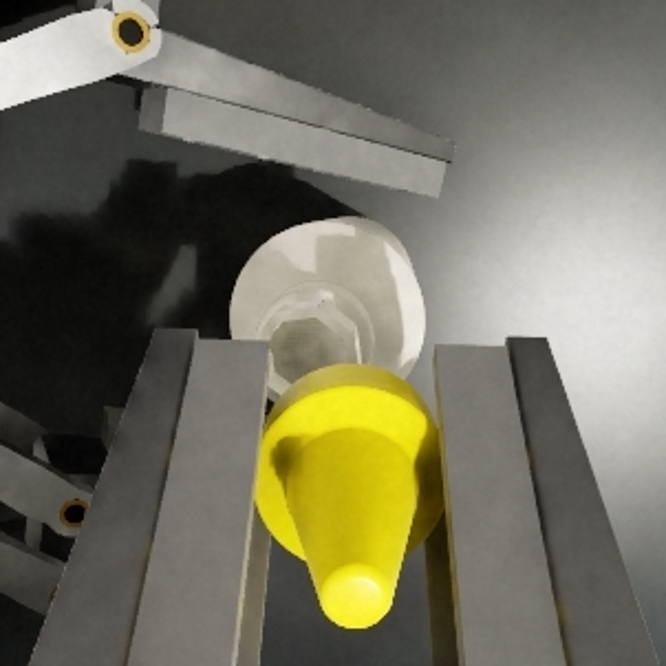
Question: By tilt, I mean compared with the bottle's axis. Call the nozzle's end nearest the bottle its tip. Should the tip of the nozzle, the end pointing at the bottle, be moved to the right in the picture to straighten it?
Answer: Yes

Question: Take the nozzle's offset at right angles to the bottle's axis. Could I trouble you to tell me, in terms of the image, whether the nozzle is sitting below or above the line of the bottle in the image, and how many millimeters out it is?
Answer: Below, 6.0 mm

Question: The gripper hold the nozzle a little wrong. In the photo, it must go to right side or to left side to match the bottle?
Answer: Left side

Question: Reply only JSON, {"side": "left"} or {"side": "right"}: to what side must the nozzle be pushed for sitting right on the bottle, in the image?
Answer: {"side": "left"}
